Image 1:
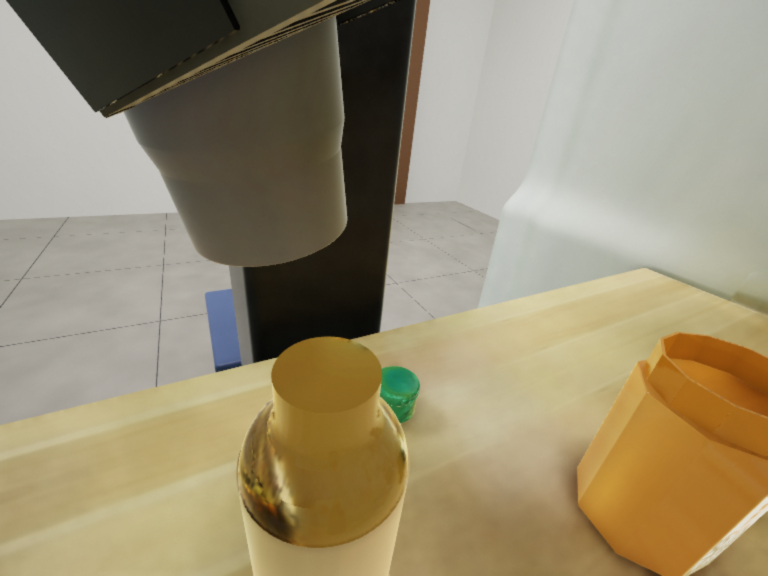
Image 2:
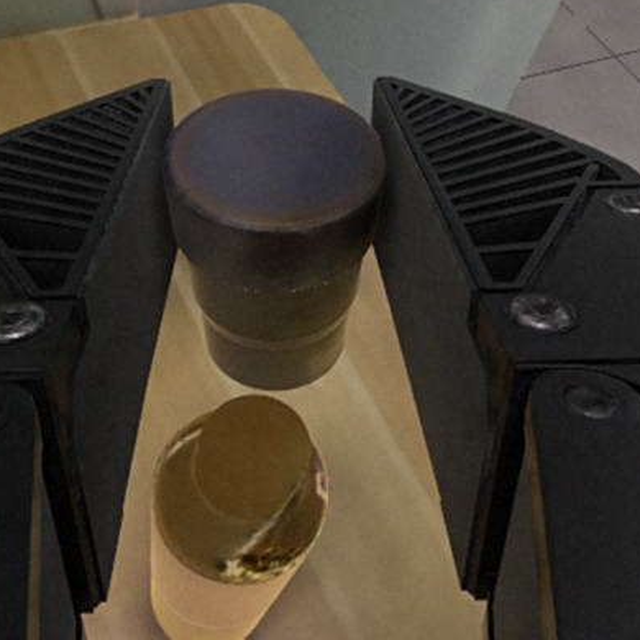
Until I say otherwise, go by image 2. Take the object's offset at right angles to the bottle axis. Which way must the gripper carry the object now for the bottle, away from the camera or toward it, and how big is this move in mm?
Toward the camera, 9.8 mm.
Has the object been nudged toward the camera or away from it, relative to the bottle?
Away from it
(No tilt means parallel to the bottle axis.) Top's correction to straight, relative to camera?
5° toward the camera.
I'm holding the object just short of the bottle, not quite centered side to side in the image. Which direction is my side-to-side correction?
Rightward.
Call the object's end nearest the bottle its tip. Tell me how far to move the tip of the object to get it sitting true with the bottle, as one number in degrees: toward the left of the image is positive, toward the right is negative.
10°
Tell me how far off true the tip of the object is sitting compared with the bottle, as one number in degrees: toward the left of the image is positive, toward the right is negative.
-10°
